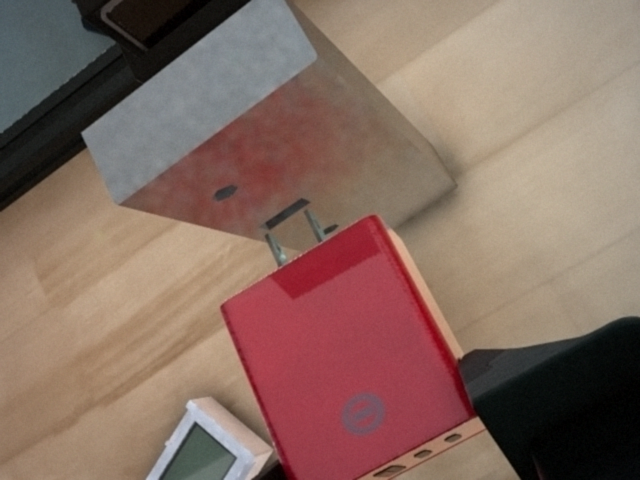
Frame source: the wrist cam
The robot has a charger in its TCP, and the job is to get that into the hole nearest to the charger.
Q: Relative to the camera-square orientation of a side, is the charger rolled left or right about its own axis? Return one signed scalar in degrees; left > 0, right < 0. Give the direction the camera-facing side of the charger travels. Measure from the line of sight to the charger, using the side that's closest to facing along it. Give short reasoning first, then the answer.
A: Across its leading end, its midline runs from [268, 236] to [310, 211]
Square to the camera, that would run from [266, 234] to [312, 213]
So it's rolled about 14° left
Final answer: 14

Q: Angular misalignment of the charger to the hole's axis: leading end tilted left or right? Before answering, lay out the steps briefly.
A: Leading end at [289, 224]
50 mm back along its center line: [366, 387]
If it were straight, that would be at [378, 387]
The difference has a component of 10.1 px left
At about 3.99 px/mm, that's 10.1 / 3.99 = 2.5 mm
Its rear end leans asin(2.5 / 50) = 3° that way, so its leading end points right
Final answer: right

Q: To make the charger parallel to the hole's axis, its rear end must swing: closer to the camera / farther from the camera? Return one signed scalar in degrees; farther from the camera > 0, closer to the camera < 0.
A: 9
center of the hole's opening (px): [285, 214]
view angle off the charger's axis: 63°
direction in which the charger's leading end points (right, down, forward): [-0.40, -0.81, 0.43]
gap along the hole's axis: 3.2 mm
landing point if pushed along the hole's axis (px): [284, 214]
